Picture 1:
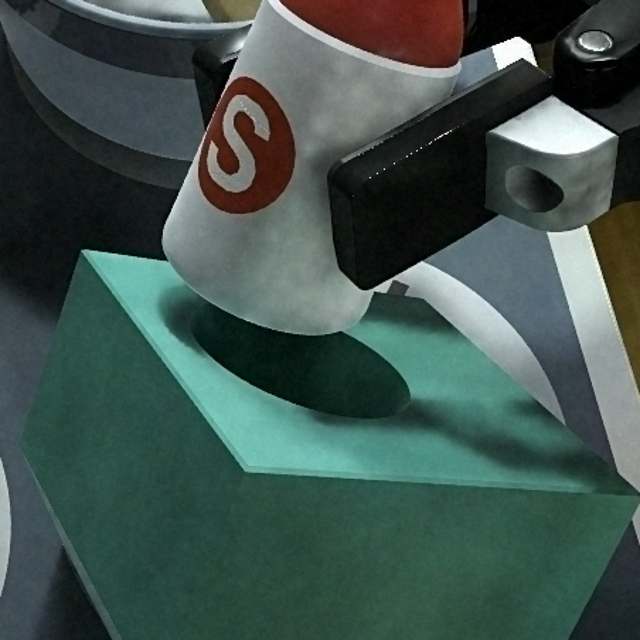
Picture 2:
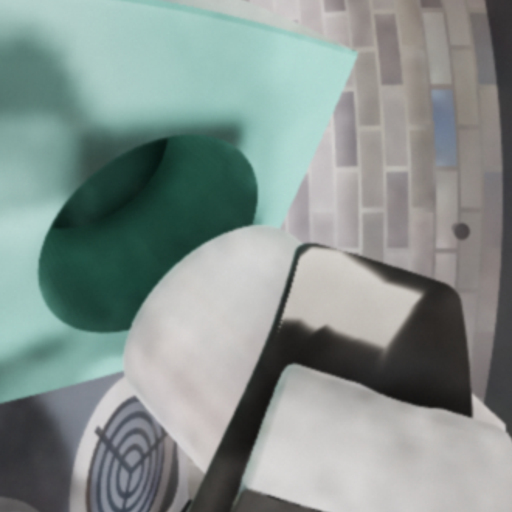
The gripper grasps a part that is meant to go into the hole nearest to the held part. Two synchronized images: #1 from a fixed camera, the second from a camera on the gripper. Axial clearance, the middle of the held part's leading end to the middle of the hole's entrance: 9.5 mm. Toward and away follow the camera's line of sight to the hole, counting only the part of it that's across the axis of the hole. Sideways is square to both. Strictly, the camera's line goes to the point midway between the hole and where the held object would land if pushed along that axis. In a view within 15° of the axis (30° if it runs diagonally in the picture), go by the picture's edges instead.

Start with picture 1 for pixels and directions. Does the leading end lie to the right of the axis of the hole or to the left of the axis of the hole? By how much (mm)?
left, 10.8 mm

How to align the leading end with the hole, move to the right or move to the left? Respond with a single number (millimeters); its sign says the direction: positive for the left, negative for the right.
-10.8

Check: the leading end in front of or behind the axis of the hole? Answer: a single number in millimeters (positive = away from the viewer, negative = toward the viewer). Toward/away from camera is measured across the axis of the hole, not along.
2.2

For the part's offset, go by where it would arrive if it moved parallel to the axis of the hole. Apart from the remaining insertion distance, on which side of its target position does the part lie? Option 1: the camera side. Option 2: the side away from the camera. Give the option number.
2

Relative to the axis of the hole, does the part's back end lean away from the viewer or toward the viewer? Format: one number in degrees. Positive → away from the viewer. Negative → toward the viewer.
-6

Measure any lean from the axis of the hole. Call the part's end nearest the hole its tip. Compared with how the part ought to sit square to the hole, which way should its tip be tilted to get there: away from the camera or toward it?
Toward it

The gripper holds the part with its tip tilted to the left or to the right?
The tip is tilted to the left.

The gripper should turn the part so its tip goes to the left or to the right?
So the tip goes to the right.

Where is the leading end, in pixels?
(260,278)

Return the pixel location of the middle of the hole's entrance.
(300,356)

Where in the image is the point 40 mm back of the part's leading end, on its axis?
(351,58)

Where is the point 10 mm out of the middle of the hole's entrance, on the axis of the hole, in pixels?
(321,303)

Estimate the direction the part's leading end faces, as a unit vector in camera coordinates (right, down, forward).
[-0.33, 0.82, 0.48]

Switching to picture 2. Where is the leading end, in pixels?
(213,314)

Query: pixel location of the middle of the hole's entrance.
(157,246)

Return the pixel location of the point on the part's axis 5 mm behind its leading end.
(232,333)

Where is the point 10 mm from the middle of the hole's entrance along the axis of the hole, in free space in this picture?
(191,289)

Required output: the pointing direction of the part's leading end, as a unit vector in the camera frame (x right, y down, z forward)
[-0.58, -0.52, 0.63]

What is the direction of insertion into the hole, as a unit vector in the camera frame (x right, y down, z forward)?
[-0.52, -0.61, 0.60]

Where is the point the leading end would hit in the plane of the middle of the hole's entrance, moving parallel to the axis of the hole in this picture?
(183,276)

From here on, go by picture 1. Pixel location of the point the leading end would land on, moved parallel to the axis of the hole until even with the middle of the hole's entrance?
(242,328)

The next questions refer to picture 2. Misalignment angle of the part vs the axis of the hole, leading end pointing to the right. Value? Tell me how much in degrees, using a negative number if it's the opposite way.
-6

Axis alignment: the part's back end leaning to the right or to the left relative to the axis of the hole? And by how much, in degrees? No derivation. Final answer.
right, 6 deg

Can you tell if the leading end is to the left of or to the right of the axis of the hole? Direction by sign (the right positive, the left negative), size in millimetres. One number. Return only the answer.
0.3

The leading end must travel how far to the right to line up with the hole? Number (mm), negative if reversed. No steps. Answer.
-0.3
